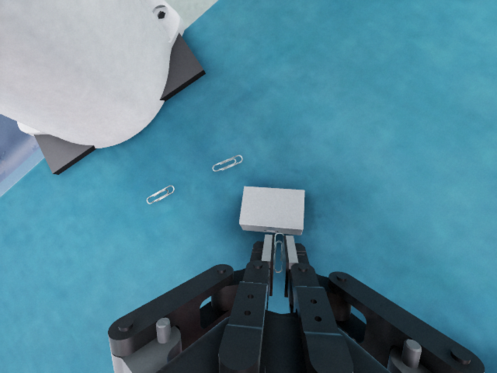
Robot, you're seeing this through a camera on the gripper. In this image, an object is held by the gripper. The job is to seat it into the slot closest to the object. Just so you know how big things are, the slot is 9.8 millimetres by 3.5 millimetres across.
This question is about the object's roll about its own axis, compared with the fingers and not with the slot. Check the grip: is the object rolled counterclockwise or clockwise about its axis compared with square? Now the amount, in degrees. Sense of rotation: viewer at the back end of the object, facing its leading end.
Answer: Hard to tell from this view: somewhere between 23 degrees clockwise and 23 degrees counterclockwise. I'd look again from closer, or from another side.
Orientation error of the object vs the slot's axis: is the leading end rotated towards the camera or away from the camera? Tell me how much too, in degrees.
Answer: Towards, 3 degrees
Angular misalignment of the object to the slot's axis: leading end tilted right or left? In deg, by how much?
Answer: 0 degrees
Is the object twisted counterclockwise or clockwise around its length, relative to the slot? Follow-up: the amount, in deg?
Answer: Can't tell exactly from this view: probably between 29 degrees clockwise and 17 degrees counterclockwise. A closer look or another angle would help.
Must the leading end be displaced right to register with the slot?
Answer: No
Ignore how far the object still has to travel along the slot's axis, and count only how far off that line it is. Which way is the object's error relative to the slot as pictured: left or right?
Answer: Right
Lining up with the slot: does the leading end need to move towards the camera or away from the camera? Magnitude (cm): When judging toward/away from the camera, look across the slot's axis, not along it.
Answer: Hard to tell from this view: probably between 0.70 cm towards and 0.70 cm away. A closer look or another angle would help.
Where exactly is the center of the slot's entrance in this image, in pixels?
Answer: (271, 231)
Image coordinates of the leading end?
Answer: (279, 232)
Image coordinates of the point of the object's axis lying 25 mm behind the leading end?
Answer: (277, 268)
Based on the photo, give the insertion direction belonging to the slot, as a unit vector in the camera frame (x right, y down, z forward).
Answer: [0.12, -0.92, 0.38]
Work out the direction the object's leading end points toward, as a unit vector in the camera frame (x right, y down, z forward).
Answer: [0.11, -0.94, 0.33]
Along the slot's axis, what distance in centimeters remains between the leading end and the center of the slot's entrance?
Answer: 0.14 cm
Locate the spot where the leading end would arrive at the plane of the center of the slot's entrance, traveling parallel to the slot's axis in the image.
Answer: (279, 230)
